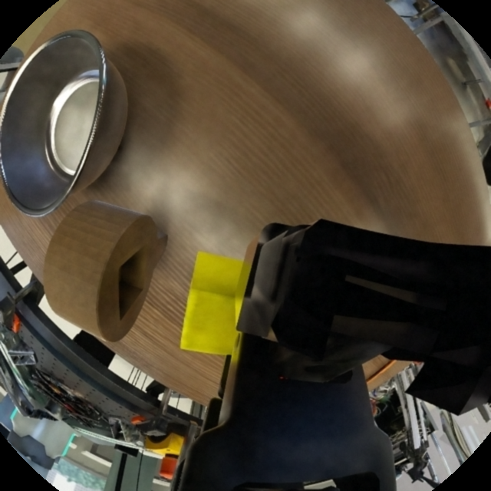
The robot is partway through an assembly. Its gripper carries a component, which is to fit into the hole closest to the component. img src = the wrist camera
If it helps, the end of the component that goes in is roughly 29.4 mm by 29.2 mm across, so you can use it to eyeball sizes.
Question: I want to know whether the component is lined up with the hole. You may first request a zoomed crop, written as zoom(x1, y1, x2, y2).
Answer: zoom(0, 150, 240, 390)
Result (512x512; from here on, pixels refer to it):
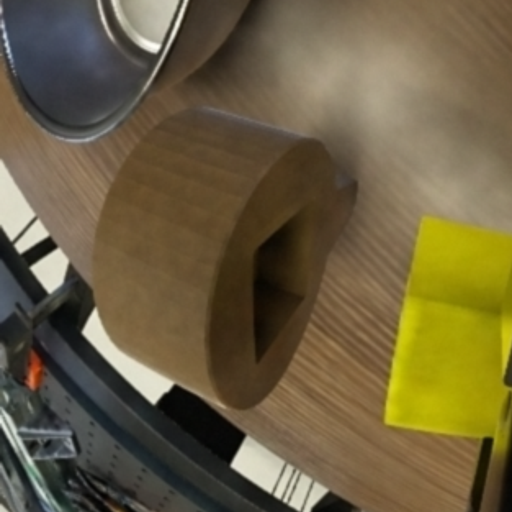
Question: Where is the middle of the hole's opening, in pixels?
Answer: [284, 278]
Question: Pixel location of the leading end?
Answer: [400, 316]
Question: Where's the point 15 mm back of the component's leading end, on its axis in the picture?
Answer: [479, 331]
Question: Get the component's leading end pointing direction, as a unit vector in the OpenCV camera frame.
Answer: [-0.95, -0.23, -0.21]
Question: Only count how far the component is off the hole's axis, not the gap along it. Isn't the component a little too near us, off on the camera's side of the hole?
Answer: Yes
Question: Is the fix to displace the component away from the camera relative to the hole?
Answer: Yes
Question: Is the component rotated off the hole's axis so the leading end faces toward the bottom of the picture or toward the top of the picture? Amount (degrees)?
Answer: down, 5°
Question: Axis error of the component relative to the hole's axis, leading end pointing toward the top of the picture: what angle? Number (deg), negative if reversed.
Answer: -5
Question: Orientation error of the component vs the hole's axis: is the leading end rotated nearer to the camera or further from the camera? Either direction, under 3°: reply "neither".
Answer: nearer
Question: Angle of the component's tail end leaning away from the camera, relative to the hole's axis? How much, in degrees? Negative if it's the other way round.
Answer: 5
